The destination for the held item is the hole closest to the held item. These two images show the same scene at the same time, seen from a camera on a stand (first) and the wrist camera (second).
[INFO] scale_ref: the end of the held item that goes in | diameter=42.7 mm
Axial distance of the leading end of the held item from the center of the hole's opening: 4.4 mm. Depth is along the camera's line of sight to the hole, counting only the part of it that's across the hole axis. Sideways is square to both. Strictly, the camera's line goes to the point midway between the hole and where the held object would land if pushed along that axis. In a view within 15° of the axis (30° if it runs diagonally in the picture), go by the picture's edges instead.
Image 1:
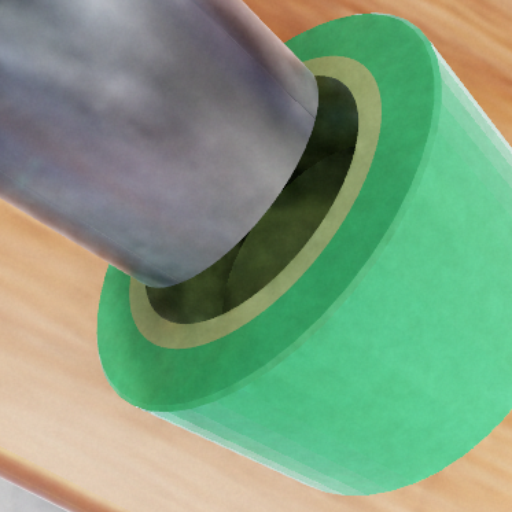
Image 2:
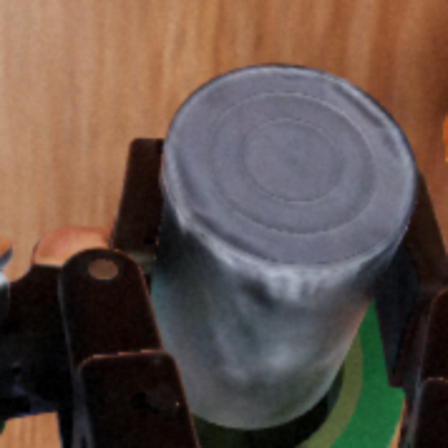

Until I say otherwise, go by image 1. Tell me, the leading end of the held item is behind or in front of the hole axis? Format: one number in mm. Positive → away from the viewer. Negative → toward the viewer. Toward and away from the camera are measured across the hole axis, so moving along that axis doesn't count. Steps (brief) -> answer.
Image 1: leading end at (217, 171), hole at (242, 193)
Image 2: leading end at (243, 330), hole at (236, 350)
Let g be the gap along the axis, d the offset away from image 1's camera, and s the offset downward in image 1
s ≈ -0.3 mm
In image 1 it looks 5.1 mm out along the axis: 0.89 g + 0.46 d = 5.1
In image 2 it looks 4.3 mm out along the axis: 0.43 g + 0.9 d - 0.03 s = 4.3
Solving: g = 4.3 mm, d = 2.7 mm
=> 2.7
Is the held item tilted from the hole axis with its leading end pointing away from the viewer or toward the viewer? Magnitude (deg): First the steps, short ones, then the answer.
If it were straight, the held item would be seen about 66° from end-on
It's seen about 67° from end-on
Its rear end leans 67 - 66 = 1° away from the viewer, so its leading end points toward the viewer
=> 1° toward
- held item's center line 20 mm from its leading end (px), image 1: (112, 87)
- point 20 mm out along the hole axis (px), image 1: (141, 113)
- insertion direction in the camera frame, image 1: [0.61, 0.47, 0.63]
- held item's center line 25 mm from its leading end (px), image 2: (260, 270)
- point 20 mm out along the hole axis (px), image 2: (249, 307)
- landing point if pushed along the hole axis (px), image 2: (240, 339)
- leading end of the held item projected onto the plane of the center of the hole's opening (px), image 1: (237, 186)
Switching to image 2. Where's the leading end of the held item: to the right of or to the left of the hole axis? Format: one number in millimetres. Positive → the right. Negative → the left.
0.2
